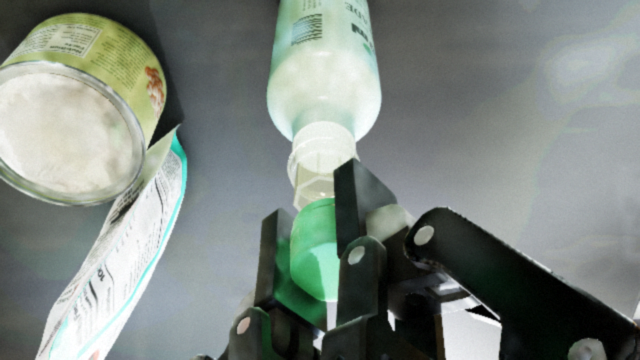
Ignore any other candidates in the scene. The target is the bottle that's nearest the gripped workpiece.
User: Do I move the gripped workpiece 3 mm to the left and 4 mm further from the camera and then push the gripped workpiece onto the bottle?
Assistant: Yes. It's already straight, so go ahead.
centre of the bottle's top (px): (324, 200)
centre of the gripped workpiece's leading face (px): (333, 229)
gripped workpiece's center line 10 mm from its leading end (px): (334, 252)
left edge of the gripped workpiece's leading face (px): (292, 230)
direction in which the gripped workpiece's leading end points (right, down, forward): [0.00, -0.60, 0.80]
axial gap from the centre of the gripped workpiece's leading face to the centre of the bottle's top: 20 mm
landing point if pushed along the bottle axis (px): (332, 189)
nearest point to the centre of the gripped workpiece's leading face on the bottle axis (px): (324, 240)
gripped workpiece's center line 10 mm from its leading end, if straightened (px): (334, 252)
